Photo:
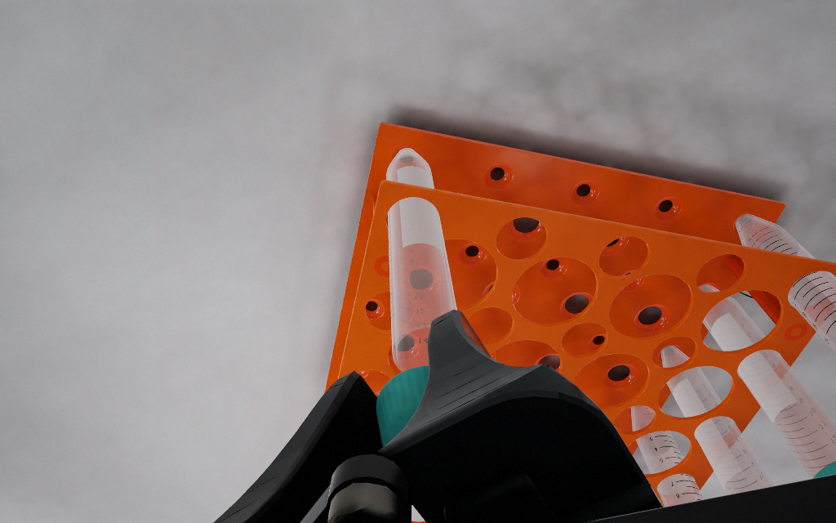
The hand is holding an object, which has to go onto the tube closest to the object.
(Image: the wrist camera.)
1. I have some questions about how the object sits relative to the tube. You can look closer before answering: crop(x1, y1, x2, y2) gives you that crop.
crop(340, 280, 510, 450)
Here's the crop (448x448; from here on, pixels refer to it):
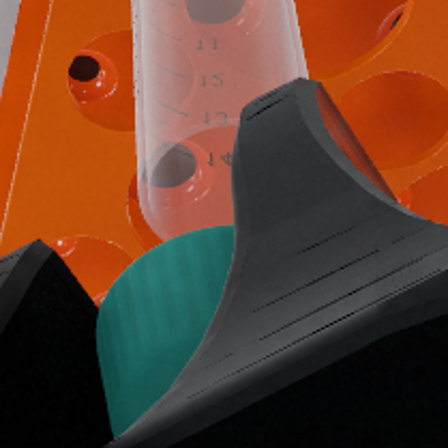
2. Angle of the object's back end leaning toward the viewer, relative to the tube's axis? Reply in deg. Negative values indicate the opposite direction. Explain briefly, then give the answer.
If it were straight, the object would be seen about 46° from end-on
It's seen about 45° from end-on
Its back end leans 46 - 45 = 1° toward the viewer, so its leading end points away from the viewer
Answer: +1
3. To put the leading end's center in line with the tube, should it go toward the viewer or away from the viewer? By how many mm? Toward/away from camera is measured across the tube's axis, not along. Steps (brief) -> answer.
Leading end at (223, 321), tube at (232, 191)
Gap along the axis ≈ 13.5 mm
Pushed straight on, it lands at (214, 210)
Its miss has a component of 16.5 px away from the viewer
Scale that way ≈ 8.44 px/mm
Offset = 16.5 / 8.44 = 2.0 mm
Answer: 2.0 mm toward
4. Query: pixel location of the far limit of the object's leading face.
(232, 411)
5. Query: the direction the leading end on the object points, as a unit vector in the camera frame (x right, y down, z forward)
[-0.13, -0.52, 0.85]
